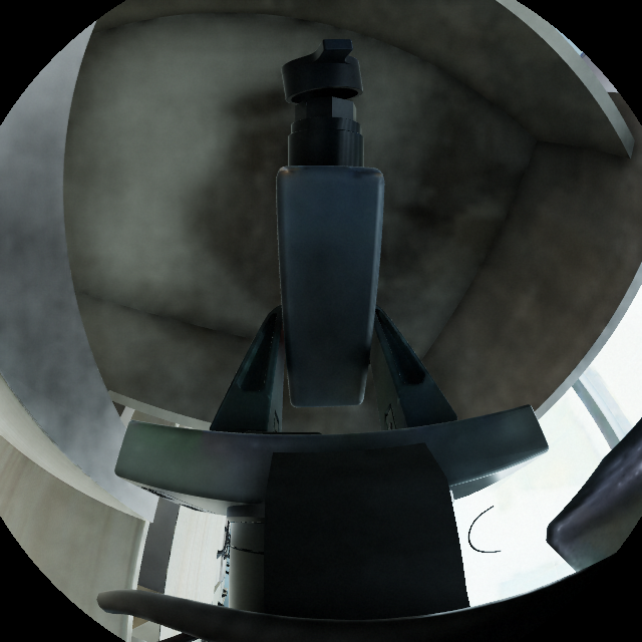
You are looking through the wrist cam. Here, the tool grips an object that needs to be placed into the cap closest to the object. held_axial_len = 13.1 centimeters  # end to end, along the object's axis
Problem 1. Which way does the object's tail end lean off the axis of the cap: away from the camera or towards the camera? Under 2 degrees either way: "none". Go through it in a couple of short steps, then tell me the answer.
Leading end at (326, 106)
50 mm back along its center line: (325, 218)
If it were straight, that would be at (339, 216)
The difference has a component of 3.3 px towards the camera
At about 0.51 px/mm, that's 3.3 / 0.51 = 6.5 mm
Its tail end leans asin(6.5 / 50) = 7° that way, so its leading end points away from the camera
Final answer: towards
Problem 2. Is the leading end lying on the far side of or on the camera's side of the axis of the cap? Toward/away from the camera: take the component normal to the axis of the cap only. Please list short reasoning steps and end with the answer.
Leading end at (326, 106), cap at (324, 96)
Gap along the axis ≈ 3.8 mm
Pushed straight in, it lands at (325, 98)
Its miss has a component of 2.1 px away from the camera
Scale that way ≈ 0.52 px/mm
Offset = 2.1 / 0.52 = 4.0 mm
Final answer: far side
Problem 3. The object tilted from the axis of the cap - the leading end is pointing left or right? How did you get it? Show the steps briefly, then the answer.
Leading end at (326, 106)
50 mm back along its center line: (325, 218)
If it were straight, that would be at (339, 216)
The difference has a component of 13.8 px left
At about 2.3 px/mm, that's 13.8 / 2.3 = 6.0 mm
Its tail end leans asin(6.0 / 50) = 7° that way, so its leading end points right
Final answer: right
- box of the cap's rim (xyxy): [291, 87, 358, 103]
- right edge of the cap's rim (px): (358, 93)
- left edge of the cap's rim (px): (291, 101)
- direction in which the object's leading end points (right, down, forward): [0.00, -0.88, -0.48]
